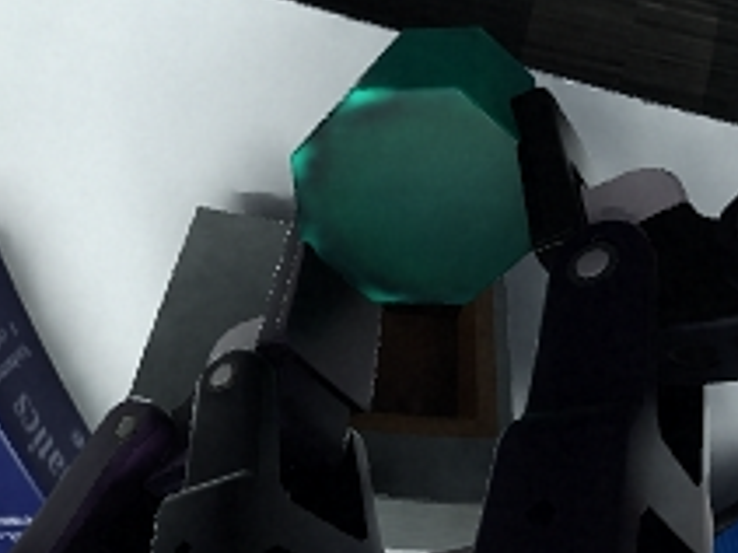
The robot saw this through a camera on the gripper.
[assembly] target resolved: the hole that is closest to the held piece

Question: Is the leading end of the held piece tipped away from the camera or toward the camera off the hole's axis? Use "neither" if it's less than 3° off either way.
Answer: Toward

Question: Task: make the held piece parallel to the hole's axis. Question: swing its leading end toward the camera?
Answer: No

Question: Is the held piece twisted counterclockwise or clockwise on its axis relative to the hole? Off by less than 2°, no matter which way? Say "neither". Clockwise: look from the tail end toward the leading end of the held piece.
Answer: Clockwise

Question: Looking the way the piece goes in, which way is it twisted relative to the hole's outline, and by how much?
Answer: Clockwise, 8°

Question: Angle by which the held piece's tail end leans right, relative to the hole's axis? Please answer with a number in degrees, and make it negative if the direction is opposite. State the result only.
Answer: -16

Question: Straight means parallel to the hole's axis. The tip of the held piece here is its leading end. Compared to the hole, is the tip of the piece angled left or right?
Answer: Right.

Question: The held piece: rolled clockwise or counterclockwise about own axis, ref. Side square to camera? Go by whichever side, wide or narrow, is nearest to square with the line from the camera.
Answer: Clockwise

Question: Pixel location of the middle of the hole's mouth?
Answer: (392, 334)

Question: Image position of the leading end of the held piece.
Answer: (436, 243)

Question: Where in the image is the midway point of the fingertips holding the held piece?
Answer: (446, 179)

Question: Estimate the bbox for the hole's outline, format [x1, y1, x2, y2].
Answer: [292, 253, 477, 422]

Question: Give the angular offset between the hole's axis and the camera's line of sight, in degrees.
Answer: 32°

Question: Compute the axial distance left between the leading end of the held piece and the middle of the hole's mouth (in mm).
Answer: 38 mm

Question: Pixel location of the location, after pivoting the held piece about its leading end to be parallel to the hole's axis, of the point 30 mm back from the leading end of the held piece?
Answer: (468, 127)

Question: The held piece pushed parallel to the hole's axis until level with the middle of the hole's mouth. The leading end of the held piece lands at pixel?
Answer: (407, 341)
